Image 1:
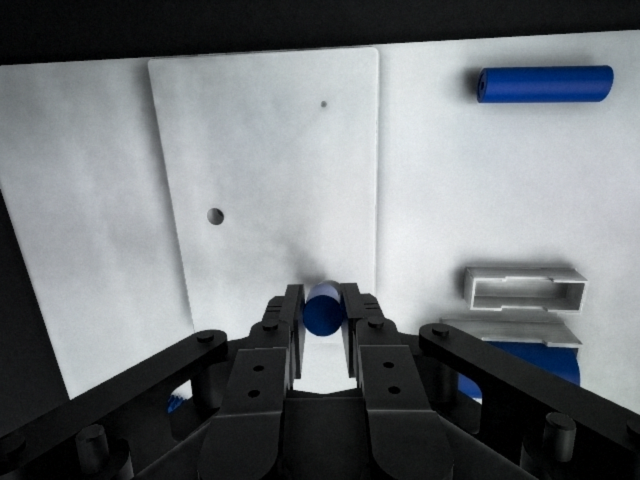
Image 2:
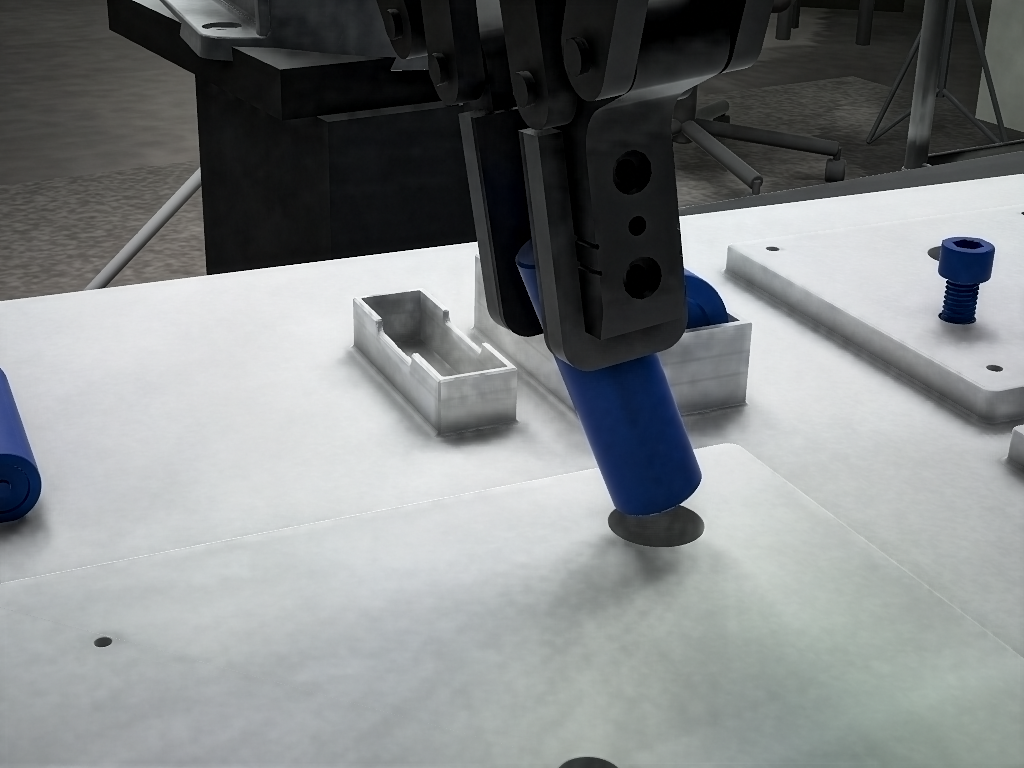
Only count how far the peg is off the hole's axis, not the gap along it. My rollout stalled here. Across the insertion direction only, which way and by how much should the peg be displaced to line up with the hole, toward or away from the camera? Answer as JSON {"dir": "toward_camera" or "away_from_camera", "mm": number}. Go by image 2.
{"dir": "away_from_camera", "mm": 3.0}
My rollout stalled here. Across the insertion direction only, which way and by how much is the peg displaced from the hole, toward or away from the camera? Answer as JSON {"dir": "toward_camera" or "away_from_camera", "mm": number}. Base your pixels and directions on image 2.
{"dir": "toward_camera", "mm": 3.0}
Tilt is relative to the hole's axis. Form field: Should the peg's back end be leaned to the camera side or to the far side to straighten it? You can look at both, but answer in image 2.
The back end should be leaned 6.1° to the far side.
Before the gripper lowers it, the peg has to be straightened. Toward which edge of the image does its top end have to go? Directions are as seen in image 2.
Right
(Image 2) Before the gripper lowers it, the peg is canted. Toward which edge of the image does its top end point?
Left
